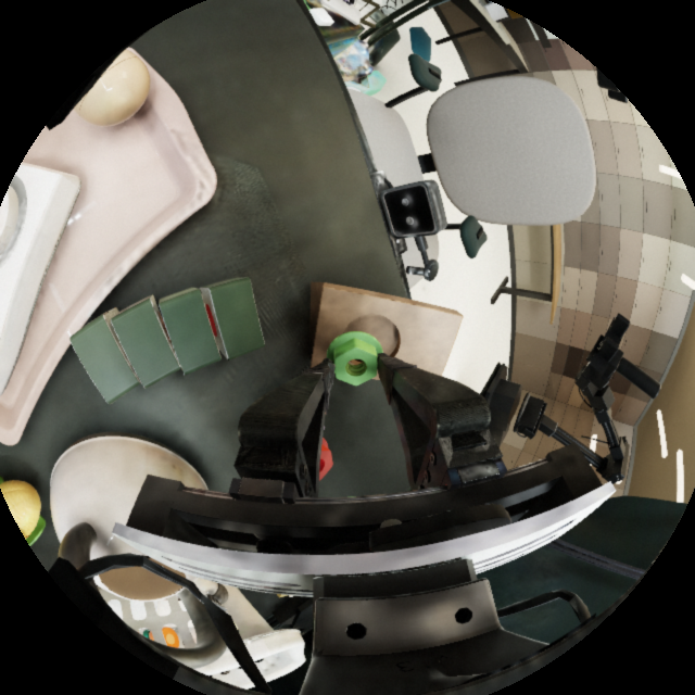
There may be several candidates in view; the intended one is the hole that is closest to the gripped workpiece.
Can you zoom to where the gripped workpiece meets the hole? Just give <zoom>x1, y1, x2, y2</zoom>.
<zoom>280, 270, 440, 430</zoom>
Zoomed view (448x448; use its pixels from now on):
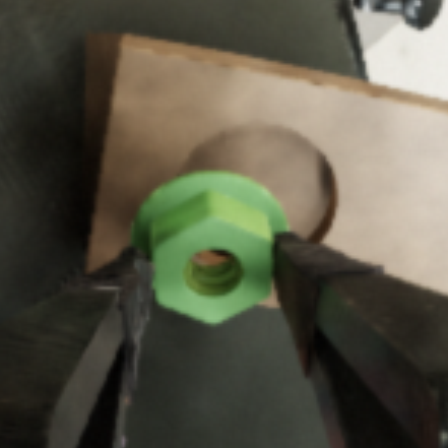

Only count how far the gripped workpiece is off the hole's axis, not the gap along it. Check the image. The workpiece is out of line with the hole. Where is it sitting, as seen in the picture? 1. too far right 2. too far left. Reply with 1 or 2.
2

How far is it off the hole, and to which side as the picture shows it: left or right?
11.7 mm to the left

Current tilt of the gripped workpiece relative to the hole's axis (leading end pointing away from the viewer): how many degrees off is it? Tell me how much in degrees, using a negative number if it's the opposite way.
-7

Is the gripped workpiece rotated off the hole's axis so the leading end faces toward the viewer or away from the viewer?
toward

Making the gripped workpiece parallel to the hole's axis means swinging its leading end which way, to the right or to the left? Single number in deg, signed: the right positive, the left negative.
+1

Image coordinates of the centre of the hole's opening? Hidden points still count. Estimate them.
(255,202)

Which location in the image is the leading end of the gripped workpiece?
(209,238)

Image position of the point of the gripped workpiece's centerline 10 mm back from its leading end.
(212,265)

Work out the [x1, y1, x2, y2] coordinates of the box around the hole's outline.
[172, 123, 337, 275]

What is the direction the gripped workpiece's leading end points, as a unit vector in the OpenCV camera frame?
[-0.04, -0.52, 0.85]

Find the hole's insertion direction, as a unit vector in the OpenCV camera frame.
[-0.01, -0.42, 0.91]

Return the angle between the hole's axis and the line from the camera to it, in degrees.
25°

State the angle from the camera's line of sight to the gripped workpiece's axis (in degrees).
34°

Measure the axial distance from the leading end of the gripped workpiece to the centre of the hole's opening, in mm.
16.0 mm

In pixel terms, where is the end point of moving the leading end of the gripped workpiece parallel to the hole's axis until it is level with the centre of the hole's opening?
(206,208)

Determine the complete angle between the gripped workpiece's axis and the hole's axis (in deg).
7°
